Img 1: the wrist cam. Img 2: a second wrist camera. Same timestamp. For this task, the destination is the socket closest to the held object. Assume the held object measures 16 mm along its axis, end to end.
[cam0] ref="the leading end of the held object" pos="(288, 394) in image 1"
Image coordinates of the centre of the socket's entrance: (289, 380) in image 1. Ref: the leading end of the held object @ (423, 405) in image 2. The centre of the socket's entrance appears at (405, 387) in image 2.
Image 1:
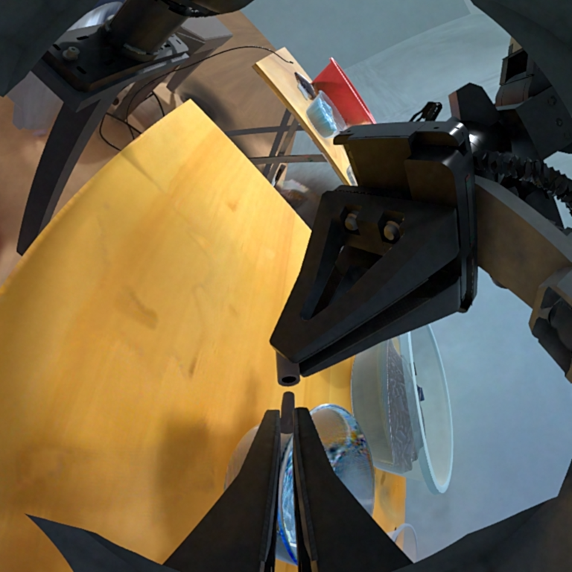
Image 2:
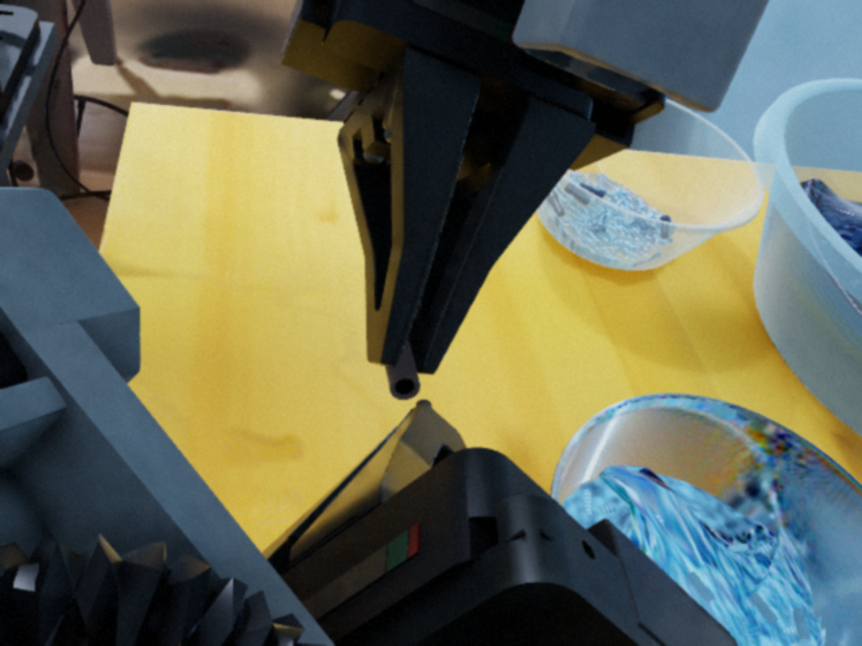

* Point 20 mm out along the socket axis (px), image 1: (292, 430)
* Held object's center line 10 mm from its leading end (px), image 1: (287, 415)
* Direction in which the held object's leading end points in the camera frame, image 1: [0.06, -0.49, 0.87]
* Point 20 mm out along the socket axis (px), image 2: (414, 437)
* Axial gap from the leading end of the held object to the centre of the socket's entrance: 0.2 cm
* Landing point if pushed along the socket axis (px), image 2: (422, 401)
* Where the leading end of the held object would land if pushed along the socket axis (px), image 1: (288, 390)
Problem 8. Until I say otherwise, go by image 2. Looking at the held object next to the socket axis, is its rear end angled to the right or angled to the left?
Left
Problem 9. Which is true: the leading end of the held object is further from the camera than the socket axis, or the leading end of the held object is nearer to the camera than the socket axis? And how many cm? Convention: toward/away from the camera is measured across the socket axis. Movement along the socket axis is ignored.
Further, 0.6 cm
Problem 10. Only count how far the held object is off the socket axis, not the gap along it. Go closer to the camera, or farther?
Closer.
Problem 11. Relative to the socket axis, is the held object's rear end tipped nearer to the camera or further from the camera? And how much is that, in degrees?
Nearer, 4°
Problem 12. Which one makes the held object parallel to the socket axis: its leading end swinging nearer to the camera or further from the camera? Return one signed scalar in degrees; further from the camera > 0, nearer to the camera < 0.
-4
